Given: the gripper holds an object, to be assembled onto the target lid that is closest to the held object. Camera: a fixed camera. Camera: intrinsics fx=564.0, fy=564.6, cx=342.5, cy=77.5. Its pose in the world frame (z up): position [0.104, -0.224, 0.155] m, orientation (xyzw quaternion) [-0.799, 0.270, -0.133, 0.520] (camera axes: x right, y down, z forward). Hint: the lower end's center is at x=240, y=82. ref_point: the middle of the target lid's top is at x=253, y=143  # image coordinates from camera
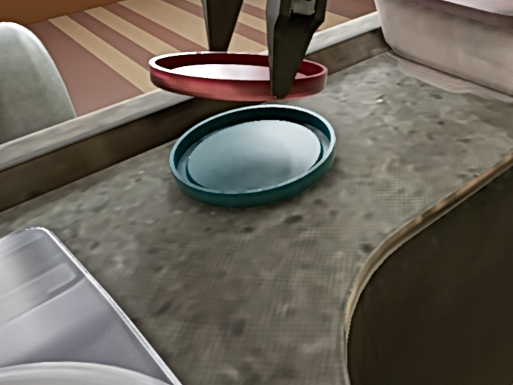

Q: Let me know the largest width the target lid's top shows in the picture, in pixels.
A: 168
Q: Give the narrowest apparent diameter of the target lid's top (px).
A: 85
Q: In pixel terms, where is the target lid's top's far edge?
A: x=247, y=106
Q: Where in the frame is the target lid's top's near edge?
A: x=261, y=191
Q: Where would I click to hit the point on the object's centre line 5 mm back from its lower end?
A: x=240, y=72
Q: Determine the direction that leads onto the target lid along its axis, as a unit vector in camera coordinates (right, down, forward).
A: [0.07, 0.90, 0.42]
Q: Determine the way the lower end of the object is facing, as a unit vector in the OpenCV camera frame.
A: [-0.07, 0.98, 0.16]
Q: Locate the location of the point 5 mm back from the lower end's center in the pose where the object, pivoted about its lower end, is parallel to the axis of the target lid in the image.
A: x=238, y=73
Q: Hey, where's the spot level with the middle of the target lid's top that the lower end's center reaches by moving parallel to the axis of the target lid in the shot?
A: x=250, y=143
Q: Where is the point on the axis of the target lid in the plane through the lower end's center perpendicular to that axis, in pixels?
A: x=243, y=82
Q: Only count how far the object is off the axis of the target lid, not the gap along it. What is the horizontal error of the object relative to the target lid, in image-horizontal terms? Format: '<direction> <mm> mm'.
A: left 1.6 mm
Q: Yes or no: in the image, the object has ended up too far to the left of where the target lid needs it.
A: Yes
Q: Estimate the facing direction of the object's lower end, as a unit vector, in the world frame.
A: [-0.27, -0.14, -0.95]
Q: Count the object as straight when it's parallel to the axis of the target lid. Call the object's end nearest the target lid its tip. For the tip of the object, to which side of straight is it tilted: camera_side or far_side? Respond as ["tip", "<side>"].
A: ["tip", "camera_side"]
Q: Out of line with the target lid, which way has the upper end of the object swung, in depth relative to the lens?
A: Away from the lens
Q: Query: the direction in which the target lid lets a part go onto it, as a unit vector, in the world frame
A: [0.00, 0.00, -1.00]
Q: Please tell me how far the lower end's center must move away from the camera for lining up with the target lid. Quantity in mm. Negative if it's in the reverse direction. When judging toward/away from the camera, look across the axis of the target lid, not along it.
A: -0.4
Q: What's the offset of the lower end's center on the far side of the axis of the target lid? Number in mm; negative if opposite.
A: +0.4
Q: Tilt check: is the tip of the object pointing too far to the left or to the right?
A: left
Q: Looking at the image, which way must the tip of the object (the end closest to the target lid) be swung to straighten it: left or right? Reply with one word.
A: right
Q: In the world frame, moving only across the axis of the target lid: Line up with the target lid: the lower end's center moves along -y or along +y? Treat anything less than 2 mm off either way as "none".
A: none
